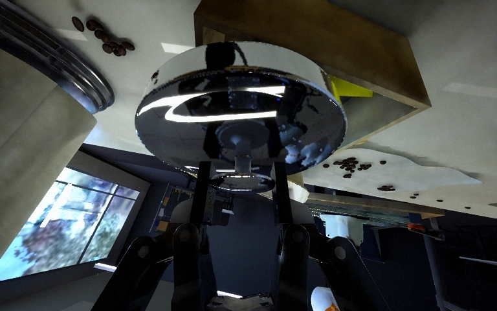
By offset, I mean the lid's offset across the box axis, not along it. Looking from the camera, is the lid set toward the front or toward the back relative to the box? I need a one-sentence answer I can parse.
It is set toward the front.
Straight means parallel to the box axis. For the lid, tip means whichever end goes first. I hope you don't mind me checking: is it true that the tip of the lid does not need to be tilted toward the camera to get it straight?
No
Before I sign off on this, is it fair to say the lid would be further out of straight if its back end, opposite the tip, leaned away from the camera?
No
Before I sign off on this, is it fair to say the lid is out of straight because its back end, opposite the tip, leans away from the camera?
No
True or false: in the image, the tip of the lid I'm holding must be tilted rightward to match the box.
True
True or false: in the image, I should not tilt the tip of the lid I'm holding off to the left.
True
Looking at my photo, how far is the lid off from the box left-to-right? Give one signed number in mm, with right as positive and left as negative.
-24 mm
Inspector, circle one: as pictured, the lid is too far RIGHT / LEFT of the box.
Left
